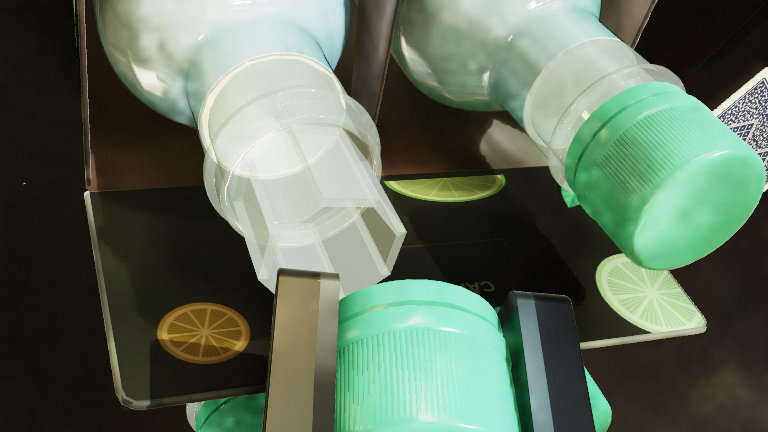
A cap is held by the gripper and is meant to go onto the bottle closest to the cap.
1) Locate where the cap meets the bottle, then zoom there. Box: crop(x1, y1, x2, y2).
crop(150, 2, 580, 432)
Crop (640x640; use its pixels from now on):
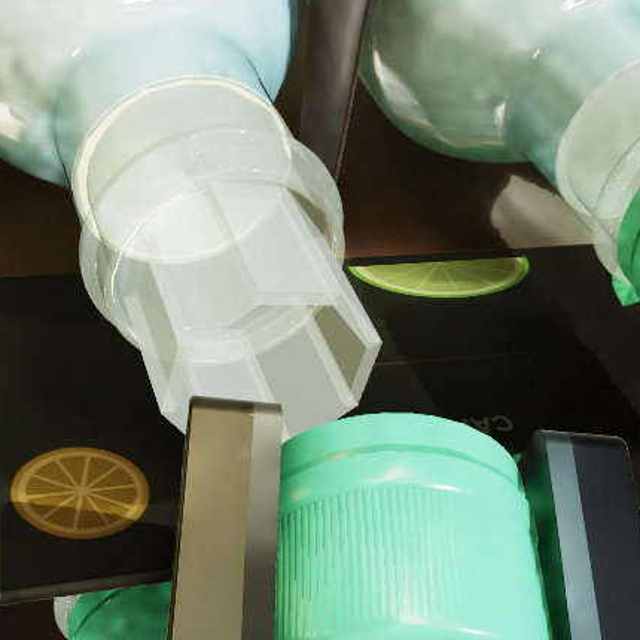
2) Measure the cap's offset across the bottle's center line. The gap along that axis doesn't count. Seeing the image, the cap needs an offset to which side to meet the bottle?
The left
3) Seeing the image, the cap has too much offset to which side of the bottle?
The right
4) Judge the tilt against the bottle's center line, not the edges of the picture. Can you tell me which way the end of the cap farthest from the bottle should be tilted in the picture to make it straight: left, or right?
Right
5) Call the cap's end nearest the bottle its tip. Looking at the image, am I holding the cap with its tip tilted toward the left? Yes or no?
No
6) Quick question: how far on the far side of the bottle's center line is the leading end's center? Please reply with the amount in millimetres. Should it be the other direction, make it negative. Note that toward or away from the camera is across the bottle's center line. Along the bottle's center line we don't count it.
9.8
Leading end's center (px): (383, 499)
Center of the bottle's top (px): (273, 377)
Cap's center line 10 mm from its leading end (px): (391, 600)
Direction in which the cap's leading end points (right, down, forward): [-0.05, -0.72, 0.69]
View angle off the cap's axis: 55 degrees
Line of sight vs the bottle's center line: 47 degrees
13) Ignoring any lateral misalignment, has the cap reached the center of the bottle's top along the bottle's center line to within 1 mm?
No
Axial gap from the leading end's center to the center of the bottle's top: 9.7 mm
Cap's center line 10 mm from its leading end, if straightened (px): (427, 590)
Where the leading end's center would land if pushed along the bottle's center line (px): (345, 422)
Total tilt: 18 degrees
